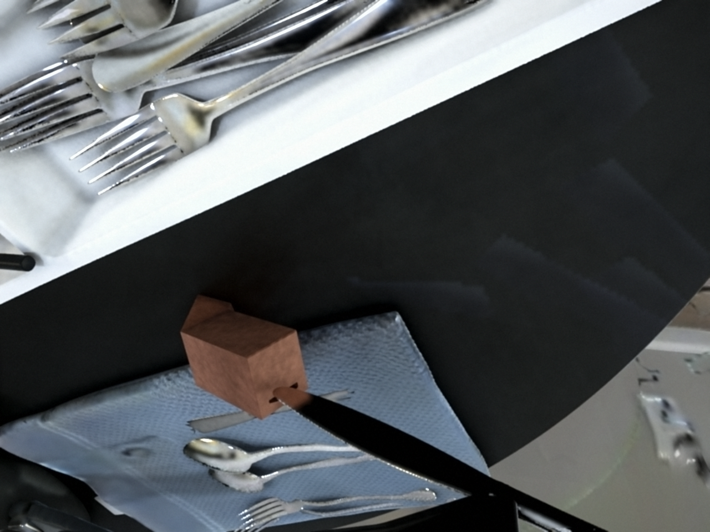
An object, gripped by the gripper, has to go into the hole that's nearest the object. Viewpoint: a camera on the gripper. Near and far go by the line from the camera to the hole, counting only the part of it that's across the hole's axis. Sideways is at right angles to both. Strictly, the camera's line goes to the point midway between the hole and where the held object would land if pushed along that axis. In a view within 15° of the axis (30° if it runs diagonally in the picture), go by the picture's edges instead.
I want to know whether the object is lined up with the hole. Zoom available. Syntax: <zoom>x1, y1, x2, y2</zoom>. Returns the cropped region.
<zoom>200, 290, 400, 490</zoom>
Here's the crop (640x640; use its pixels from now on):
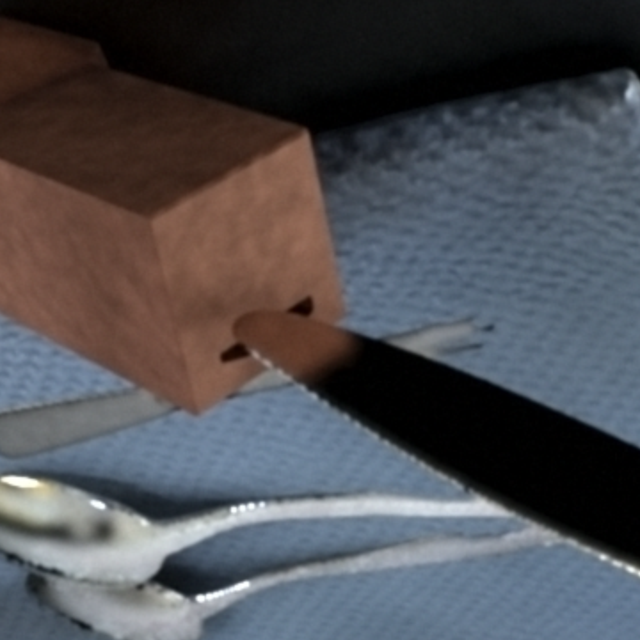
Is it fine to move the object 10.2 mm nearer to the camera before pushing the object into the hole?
Not yet. That move goes the wrong way. Move the object 10.2 mm further from the camera. Then push it straight in.
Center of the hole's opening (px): (268, 334)
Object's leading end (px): (240, 317)
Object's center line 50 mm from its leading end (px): (483, 434)
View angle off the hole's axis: 44°
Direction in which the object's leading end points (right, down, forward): [-0.72, -0.13, 0.68]
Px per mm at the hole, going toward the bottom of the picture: 6.8
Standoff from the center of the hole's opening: 3.7 mm
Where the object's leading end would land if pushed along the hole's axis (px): (225, 311)
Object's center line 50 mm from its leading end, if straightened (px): (486, 426)
